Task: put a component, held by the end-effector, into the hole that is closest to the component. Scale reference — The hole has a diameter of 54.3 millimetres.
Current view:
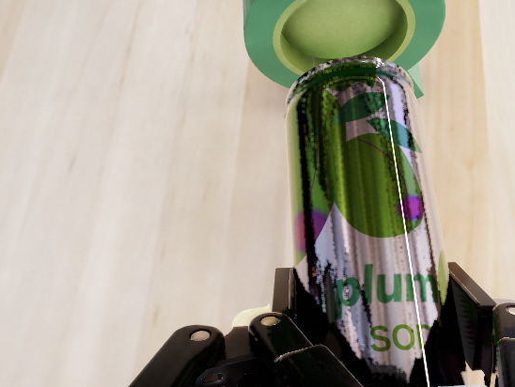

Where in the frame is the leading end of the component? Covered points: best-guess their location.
(348, 100)
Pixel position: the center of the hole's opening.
(343, 38)
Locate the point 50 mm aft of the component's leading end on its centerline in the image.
(362, 212)
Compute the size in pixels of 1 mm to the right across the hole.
2.4
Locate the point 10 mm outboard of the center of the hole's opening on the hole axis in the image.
(345, 57)
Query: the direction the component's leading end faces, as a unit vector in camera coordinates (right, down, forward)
[-0.06, -0.93, 0.36]
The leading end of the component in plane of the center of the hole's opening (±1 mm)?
No
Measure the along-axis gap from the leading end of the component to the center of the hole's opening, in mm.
30.8 mm
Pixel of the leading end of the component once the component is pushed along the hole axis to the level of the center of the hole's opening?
(341, 38)
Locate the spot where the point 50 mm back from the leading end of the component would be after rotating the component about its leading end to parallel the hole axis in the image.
(361, 215)
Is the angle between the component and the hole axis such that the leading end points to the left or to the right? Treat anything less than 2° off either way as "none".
none
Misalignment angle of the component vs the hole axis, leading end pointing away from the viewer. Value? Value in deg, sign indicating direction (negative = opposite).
3.2
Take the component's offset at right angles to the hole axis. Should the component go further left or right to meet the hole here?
right
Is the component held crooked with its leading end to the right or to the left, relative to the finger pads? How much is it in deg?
Left, 1.1°
